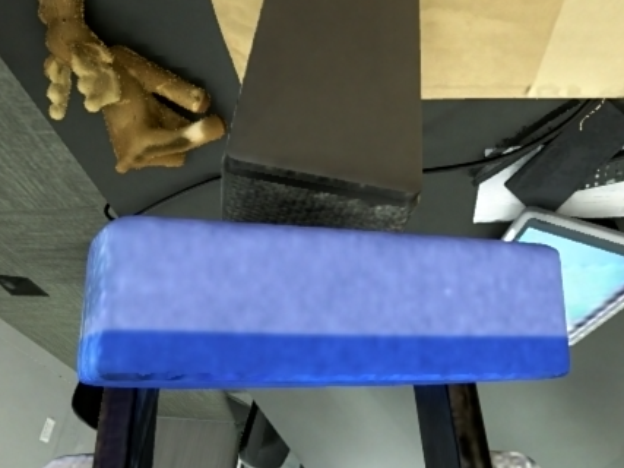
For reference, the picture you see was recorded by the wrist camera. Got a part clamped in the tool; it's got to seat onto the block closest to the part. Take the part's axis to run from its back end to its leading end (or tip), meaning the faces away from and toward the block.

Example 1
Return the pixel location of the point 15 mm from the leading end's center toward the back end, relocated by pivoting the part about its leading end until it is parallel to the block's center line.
(287, 357)
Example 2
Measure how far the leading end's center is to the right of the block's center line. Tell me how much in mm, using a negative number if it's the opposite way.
-2.0
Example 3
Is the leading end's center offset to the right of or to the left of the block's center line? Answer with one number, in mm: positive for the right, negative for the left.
-2.0
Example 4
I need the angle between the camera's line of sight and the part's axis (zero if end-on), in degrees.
79
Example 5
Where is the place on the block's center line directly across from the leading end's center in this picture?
(303, 300)
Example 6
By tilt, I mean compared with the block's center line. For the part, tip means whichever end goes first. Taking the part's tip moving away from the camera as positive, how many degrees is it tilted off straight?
-18°
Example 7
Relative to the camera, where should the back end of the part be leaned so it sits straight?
Toward the camera
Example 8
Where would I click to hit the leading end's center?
(294, 299)
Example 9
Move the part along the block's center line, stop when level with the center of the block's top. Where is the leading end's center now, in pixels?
(305, 218)
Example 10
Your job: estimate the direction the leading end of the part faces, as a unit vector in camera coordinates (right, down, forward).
[0.00, -0.98, 0.21]
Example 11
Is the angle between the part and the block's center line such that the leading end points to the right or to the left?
left
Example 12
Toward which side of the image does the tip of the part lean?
Left
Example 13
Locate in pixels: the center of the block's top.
(313, 218)
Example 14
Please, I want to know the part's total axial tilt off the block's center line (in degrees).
20
